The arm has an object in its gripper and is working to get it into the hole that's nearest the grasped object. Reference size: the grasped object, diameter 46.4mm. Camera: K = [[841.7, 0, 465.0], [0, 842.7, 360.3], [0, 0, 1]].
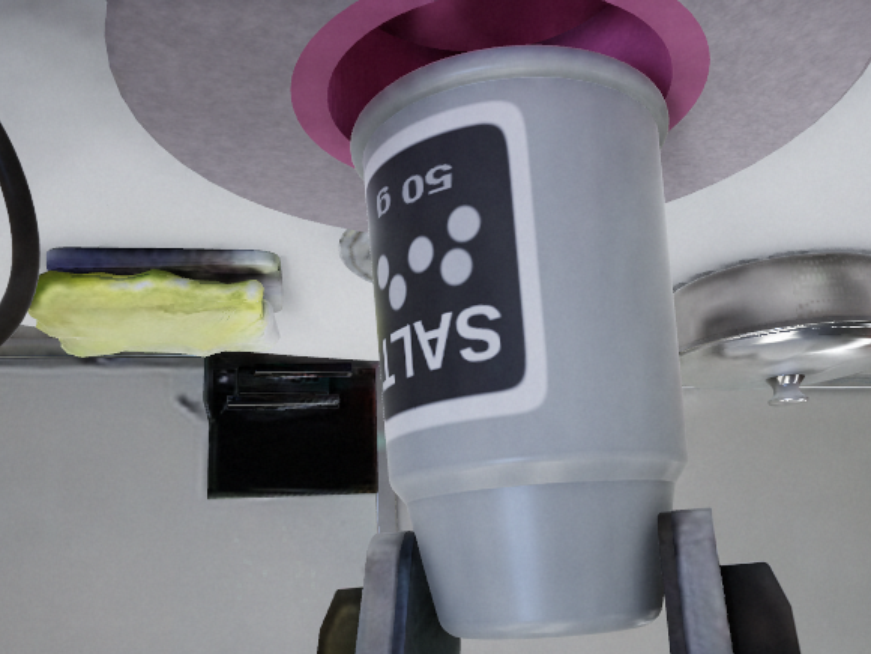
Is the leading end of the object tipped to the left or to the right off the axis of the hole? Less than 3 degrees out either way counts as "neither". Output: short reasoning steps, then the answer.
Leading end at [507, 131]
50 mm back along its center line: [536, 468]
If it were straight, that would be at [533, 469]
The difference has a component of 3.5 px to the right
At about 7.46 px/mm, that's 3.5 / 7.46 = 0.5 mm
Its tail end leans asin(0.5 / 50) = 1° that way, so its leading end points to the left
Final answer: neither

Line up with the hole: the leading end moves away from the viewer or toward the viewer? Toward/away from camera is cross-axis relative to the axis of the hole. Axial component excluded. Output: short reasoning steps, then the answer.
Leading end at [507, 131], hole at [499, 102]
Gap along the axis ≈ 3.0 mm
Pushed straight in, it lands at [505, 113]
Its miss has a component of 12.0 px away from the viewer
Scale that way ≈ 3.56 px/mm
Offset = 12.0 / 3.56 = 3.4 mm
Final answer: Toward

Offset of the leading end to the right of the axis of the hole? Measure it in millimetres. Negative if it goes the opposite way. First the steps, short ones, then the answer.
Leading end at [507, 131], hole at [499, 102]
Gap along the axis ≈ 3.0 mm
Pushed straight in, it lands at [505, 113]
Its miss has a component of 6.0 px to the right
Scale that way ≈ 6.8 px/mm
Offset = 6.0 / 6.8 = 0.9 mm
Final answer: +0.9
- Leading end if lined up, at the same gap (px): [500, 120]
